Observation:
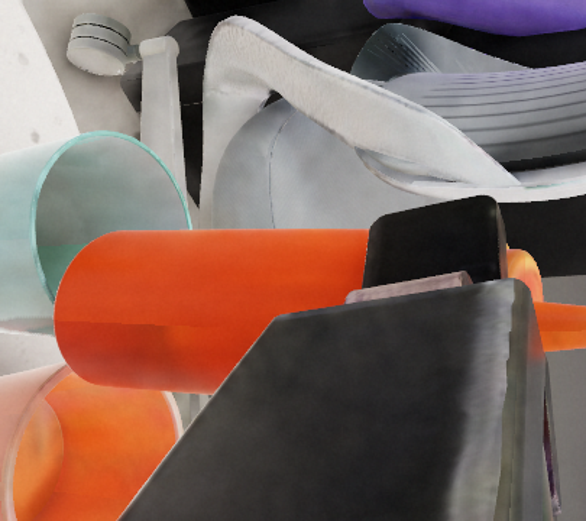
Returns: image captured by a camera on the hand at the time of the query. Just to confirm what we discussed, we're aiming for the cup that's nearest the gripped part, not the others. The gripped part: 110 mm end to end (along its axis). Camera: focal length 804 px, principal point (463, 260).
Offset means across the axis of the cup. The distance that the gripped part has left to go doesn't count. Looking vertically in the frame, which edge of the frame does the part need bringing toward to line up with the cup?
The top edge
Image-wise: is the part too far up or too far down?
Too far down
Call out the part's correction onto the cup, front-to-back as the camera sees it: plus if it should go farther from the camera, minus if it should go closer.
+6.3 mm
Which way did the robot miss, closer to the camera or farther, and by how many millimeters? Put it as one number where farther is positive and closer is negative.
-6.3 mm
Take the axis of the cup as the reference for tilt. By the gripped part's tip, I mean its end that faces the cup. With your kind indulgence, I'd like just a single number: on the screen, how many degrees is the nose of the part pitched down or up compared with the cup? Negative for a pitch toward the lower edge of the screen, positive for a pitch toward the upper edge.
+8°
